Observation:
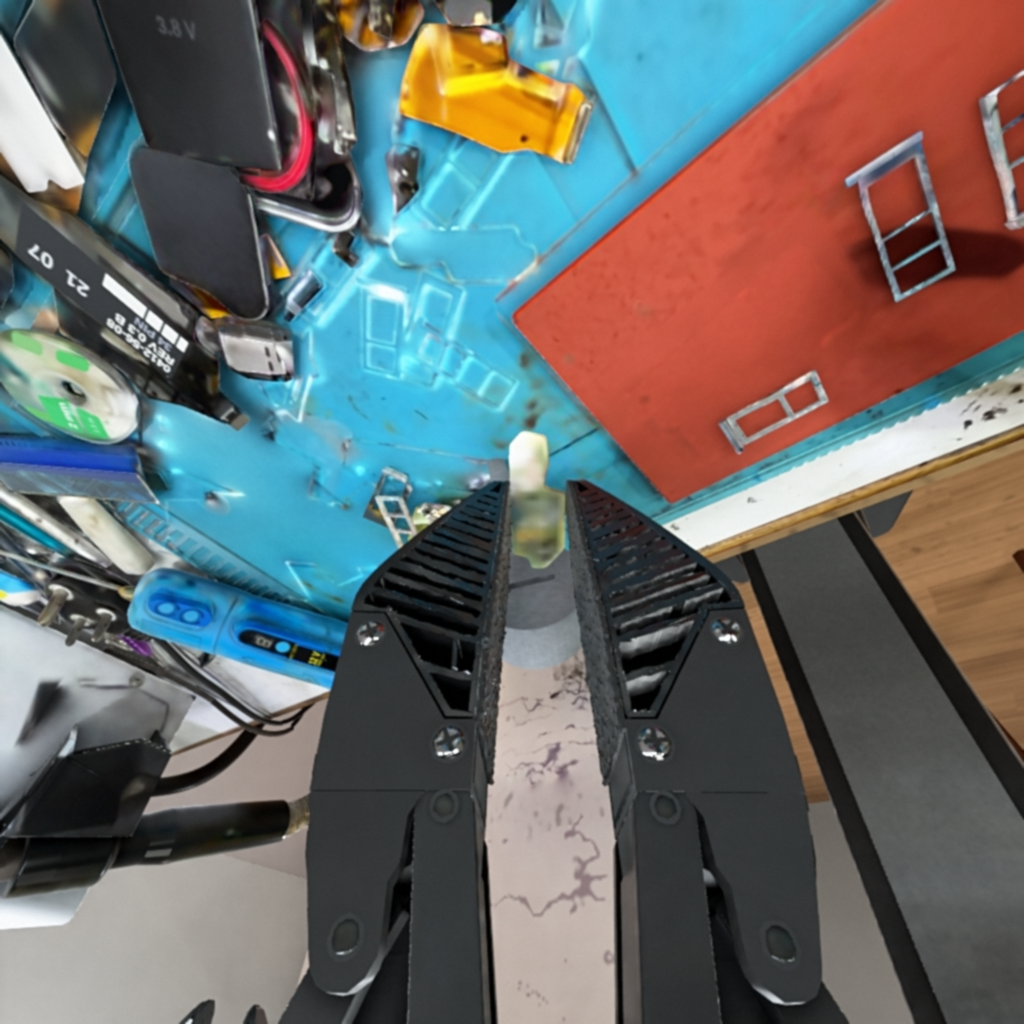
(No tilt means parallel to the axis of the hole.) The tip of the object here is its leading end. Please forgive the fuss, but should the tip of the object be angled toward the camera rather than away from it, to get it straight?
No

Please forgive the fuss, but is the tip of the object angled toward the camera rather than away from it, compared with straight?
Yes

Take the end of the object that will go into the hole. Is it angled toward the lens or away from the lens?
Toward the lens

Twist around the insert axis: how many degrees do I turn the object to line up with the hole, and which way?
8°, counterclockwise

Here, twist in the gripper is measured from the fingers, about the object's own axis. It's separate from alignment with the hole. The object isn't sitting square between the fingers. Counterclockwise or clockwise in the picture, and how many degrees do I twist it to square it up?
Clockwise, 3°

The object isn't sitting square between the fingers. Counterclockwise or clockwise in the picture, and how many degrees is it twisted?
Counterclockwise, 3°

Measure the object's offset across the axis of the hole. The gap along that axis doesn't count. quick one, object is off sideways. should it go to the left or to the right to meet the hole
to the left

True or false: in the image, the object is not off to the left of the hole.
True

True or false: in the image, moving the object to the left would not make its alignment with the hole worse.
True
